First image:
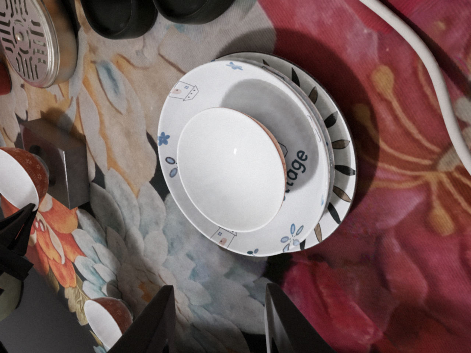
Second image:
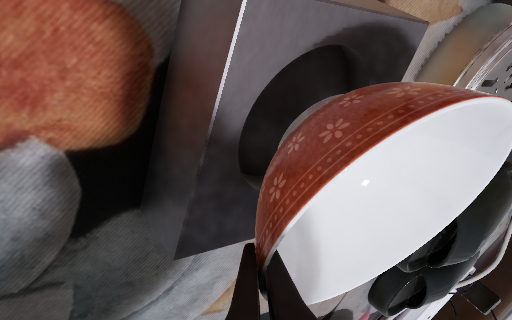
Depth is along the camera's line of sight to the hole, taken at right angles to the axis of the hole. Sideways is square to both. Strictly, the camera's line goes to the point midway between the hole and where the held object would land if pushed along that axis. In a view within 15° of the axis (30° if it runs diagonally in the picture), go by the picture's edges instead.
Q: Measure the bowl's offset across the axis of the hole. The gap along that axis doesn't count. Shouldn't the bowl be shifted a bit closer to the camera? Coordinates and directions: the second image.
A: Yes
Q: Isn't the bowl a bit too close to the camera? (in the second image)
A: No
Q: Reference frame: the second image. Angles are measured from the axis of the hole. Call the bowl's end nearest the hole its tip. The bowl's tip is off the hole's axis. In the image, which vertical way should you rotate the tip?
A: Down
